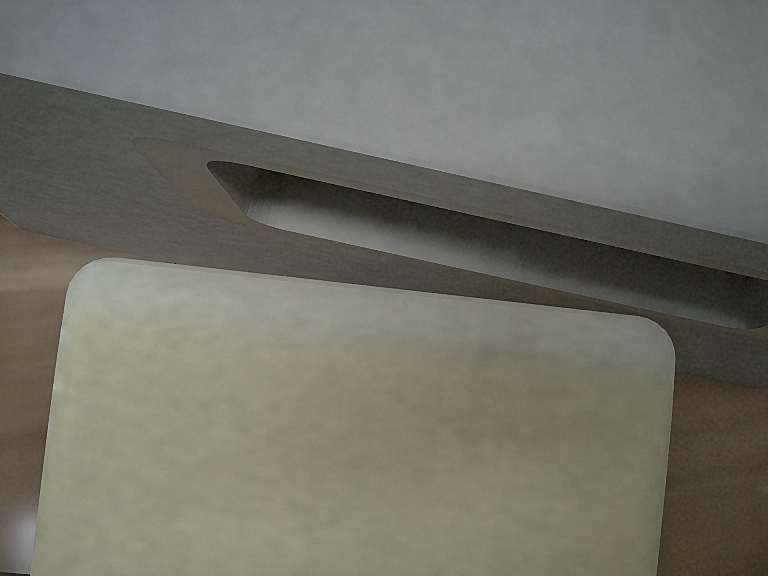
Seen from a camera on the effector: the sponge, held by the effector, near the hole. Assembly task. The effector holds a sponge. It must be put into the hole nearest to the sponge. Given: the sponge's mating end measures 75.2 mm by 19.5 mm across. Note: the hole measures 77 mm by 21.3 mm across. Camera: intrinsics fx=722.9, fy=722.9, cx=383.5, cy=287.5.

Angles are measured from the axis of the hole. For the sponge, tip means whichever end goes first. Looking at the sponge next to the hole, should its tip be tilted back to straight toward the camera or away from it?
Its tip should be tilted back away from the camera.
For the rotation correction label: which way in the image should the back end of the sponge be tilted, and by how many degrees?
Left, 5°
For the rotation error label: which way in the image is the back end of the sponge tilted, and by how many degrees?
Right, 5°
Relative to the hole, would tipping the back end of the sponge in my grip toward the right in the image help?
No
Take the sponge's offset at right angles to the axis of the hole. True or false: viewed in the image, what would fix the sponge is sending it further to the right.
True
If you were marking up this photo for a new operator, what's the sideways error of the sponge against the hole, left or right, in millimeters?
Left, 13.6 mm
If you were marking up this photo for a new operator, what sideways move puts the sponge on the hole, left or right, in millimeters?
Right, 13.6 mm
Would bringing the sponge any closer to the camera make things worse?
Yes
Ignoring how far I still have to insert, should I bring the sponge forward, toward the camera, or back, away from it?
I should bring it back.
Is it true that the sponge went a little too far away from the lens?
No
